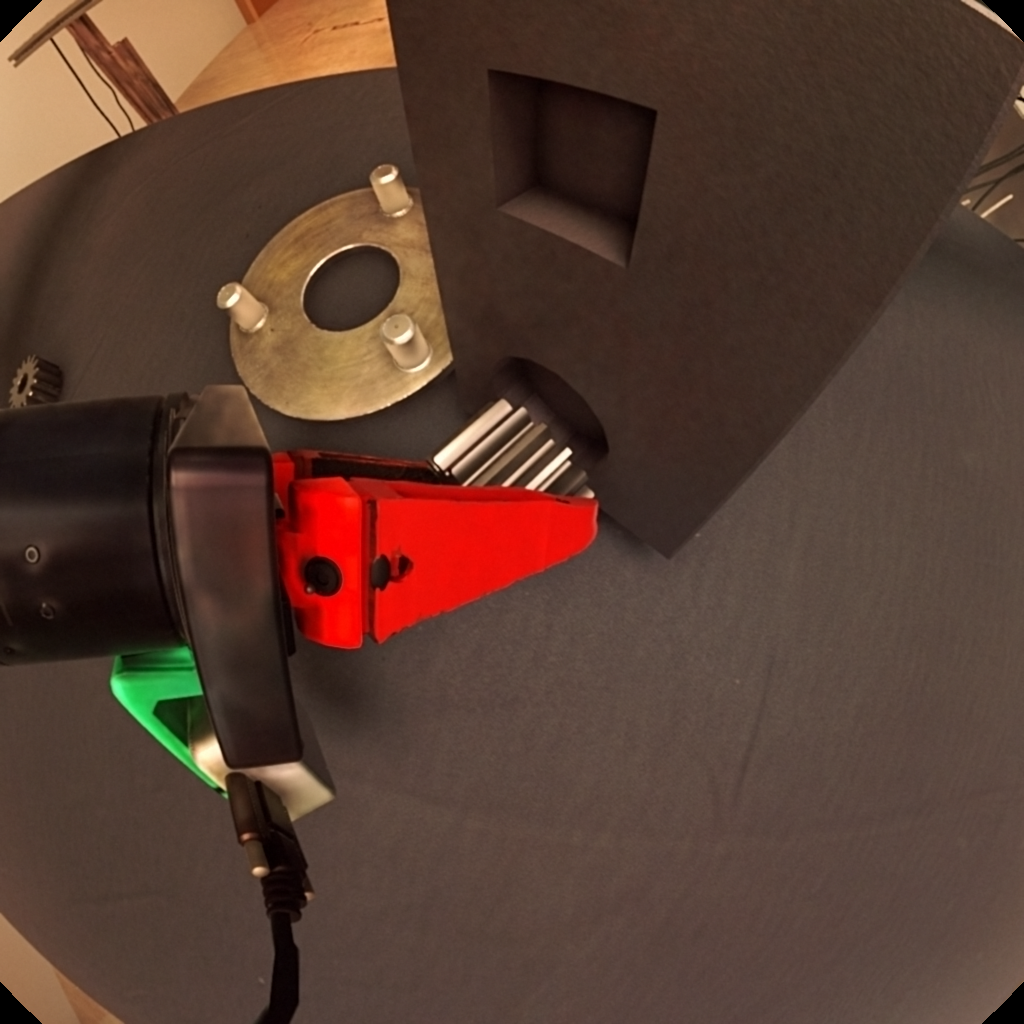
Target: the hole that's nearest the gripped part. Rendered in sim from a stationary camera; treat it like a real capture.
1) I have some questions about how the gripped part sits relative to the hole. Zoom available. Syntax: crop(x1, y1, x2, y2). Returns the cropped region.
crop(400, 280, 650, 530)
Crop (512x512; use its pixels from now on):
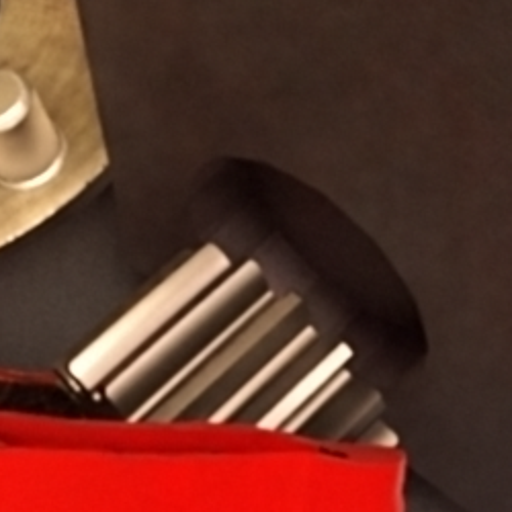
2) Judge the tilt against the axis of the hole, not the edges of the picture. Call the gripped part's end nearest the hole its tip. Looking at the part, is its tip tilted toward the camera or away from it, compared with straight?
toward
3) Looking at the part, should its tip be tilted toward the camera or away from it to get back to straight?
away
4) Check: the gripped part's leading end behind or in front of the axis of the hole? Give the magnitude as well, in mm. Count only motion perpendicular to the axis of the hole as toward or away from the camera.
3.8 mm behind
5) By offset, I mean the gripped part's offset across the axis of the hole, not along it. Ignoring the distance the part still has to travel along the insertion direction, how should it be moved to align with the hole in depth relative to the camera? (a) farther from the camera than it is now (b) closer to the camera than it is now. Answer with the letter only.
b
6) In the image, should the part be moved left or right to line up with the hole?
Left
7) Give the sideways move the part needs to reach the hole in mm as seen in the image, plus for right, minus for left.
-6.3 mm
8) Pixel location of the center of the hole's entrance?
(302, 278)
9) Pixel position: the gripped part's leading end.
(286, 360)
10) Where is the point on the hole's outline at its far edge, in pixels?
(263, 324)
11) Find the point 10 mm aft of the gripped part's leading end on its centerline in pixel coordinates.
(236, 407)
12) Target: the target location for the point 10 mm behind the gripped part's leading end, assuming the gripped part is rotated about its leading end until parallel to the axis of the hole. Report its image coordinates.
(240, 409)
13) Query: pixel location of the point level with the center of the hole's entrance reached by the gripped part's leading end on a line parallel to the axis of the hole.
(326, 317)
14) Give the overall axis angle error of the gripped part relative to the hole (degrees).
4.8
